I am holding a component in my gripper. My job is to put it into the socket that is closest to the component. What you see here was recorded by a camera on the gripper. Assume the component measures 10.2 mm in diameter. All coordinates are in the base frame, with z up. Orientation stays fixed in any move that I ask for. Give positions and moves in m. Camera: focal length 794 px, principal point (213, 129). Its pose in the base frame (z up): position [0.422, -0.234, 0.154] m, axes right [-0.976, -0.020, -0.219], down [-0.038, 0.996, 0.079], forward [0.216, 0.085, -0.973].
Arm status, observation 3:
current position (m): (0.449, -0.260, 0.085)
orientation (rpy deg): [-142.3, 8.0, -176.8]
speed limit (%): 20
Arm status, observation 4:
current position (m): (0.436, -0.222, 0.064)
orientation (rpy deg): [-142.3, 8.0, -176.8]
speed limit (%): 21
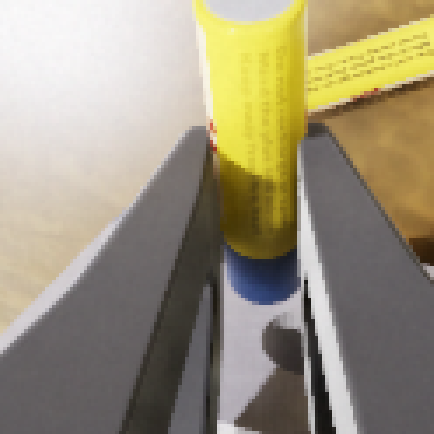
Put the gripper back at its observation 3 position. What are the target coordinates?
(0.449, -0.260, 0.085)

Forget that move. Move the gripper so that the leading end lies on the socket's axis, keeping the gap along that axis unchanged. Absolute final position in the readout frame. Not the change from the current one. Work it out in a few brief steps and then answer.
Now at (0.436, -0.222, 0.064)
Move by (-0.005, -0.001, -0.001)
x: 0.436 - 0.005 = 0.431
y: -0.222 - 0.001 = -0.223
z: 0.064 - 0.001 = 0.063
=> (0.431, -0.223, 0.063)

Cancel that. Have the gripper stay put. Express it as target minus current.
(0.000, 0.000, 0.000)

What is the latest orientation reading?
[-142.3, 8.0, -176.8]
